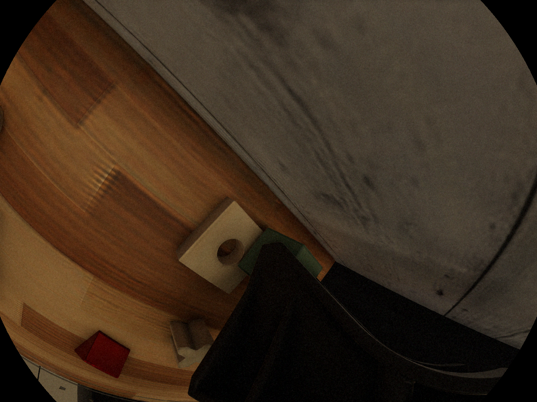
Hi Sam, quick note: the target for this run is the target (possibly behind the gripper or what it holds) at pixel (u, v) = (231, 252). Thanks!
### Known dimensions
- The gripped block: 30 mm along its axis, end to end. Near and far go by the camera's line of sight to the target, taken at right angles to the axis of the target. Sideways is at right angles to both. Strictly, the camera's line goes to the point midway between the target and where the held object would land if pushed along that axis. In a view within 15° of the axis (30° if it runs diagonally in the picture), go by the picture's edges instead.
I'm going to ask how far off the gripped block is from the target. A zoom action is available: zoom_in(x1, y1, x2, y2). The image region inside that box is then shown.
zoom_in(110, 110, 380, 380)
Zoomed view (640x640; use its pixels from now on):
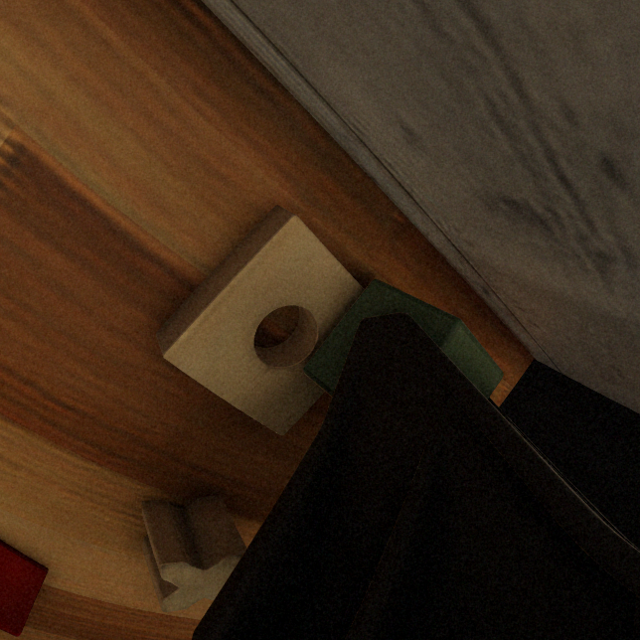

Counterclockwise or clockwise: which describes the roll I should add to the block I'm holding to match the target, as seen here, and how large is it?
Clockwise, 2°.

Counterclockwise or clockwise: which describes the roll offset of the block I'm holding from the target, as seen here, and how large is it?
Counterclockwise, 2°.

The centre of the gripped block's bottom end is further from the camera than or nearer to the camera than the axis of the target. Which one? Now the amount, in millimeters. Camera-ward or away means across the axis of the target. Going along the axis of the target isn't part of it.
further, 19.3 mm

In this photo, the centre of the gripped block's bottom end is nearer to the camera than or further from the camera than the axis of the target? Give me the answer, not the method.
further

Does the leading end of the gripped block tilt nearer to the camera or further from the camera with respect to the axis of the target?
nearer

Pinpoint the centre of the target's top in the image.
(288, 338)

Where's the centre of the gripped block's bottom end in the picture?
(368, 349)

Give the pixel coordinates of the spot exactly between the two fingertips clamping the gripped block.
(417, 346)

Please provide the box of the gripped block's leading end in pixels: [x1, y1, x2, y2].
[298, 275, 425, 413]

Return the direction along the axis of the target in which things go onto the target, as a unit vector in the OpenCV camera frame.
[-0.54, -0.21, 0.82]

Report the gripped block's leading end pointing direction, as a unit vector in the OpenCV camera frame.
[-0.61, -0.20, 0.76]

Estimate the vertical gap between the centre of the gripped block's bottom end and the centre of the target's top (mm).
2.4 mm

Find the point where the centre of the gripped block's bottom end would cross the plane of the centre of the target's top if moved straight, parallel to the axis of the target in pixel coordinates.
(363, 345)
